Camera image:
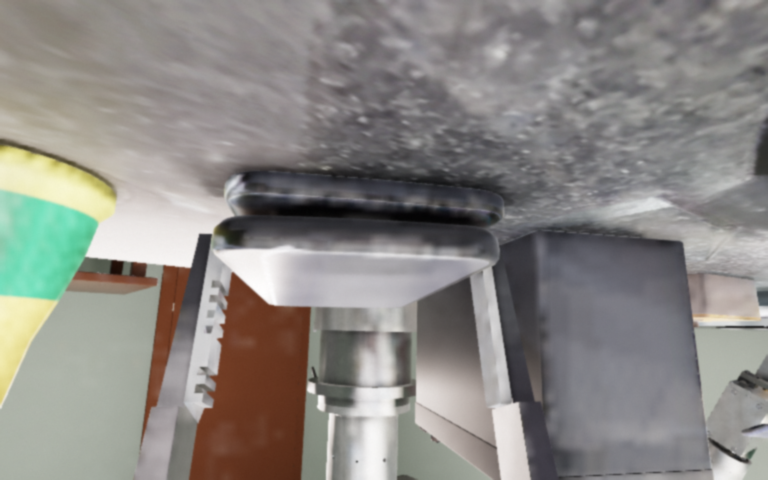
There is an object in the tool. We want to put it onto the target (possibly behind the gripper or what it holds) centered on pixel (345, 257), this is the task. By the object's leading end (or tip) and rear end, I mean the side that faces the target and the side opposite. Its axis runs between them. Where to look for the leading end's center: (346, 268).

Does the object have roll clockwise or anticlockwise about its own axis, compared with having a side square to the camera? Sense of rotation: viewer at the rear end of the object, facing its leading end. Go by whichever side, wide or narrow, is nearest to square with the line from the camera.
clockwise
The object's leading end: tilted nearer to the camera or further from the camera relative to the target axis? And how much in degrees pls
further, 2.2°
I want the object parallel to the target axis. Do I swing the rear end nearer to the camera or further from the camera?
further
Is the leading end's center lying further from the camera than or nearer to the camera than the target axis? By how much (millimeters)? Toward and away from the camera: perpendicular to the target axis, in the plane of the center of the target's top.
Can't tell exactly from this view: probably between 14.0 mm nearer and 3.0 mm nearer. A closer look or another angle would help.
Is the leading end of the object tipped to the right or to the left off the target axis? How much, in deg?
left, 0.7°
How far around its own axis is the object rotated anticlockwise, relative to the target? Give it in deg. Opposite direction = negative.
+2.3
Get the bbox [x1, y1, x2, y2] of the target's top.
[226, 199, 508, 280]
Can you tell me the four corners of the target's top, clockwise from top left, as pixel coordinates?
(226, 199), (508, 220), (393, 280), (268, 275)
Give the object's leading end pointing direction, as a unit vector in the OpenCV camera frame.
[0.01, -0.97, 0.24]
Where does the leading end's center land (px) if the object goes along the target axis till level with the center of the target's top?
(346, 254)
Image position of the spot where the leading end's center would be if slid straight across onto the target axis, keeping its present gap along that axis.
(345, 270)
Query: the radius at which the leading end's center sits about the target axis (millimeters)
7.5 mm
